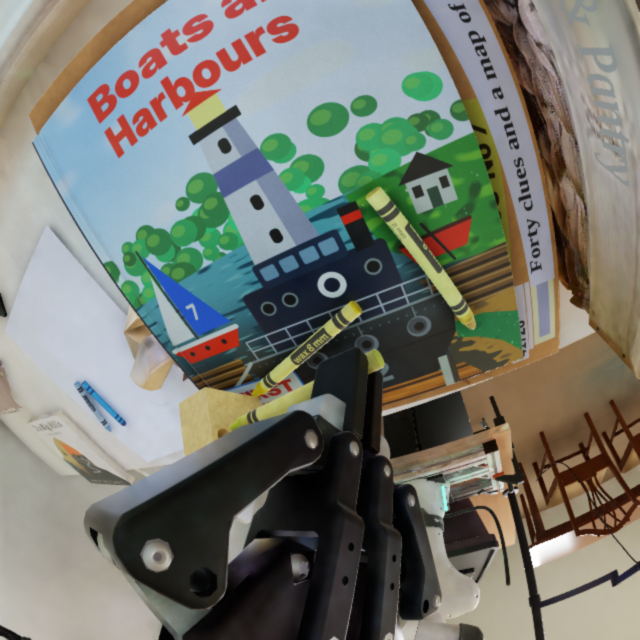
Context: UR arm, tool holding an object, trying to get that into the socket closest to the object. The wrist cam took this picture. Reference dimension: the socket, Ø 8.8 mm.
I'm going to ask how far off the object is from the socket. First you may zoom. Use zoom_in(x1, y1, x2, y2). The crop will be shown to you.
zoom_in(190, 380, 290, 480)
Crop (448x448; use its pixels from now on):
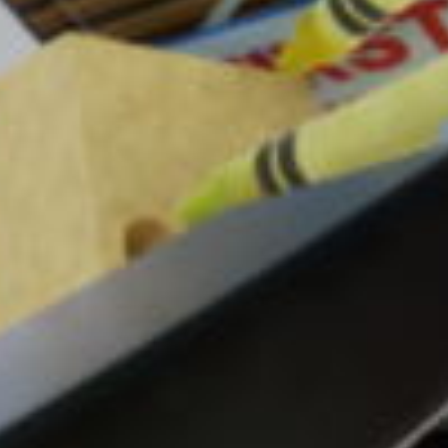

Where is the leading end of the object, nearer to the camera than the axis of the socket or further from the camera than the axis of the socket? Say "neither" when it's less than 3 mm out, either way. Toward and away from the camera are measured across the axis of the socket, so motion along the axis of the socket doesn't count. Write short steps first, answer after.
Leading end at [186, 217], socket at [151, 250]
Gap along the axis ≈ 6.9 mm
Pushed straight in, it lands at [151, 233]
Its miss has a component of 7.5 px further from the camera
Scale that way ≈ 5.86 px/mm
Offset = 7.5 / 5.86 = 1.3 mm
Final answer: neither

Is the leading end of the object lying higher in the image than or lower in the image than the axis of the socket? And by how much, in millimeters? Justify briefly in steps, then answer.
Leading end at [186, 217], socket at [151, 250]
Gap along the axis ≈ 6.9 mm
Pushed straight in, it lands at [151, 233]
Its miss has a component of 15.3 px toward the top of the picture
Scale that way ≈ 8.13 px/mm
Offset = 15.3 / 8.13 = 1.9 mm
Final answer: 1.9 mm higher

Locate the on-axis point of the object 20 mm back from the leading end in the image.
[296, 168]

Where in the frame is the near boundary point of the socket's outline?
[127, 261]

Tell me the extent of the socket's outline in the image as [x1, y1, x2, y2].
[123, 216, 179, 284]

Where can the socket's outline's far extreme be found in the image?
[174, 239]

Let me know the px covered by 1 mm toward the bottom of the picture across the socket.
8.1

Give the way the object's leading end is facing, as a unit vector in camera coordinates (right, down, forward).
[-0.78, 0.48, 0.41]

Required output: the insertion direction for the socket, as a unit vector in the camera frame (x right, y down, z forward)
[-0.78, 0.48, 0.39]

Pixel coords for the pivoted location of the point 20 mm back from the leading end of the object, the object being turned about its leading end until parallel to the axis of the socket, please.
[298, 165]

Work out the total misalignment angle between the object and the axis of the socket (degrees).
1
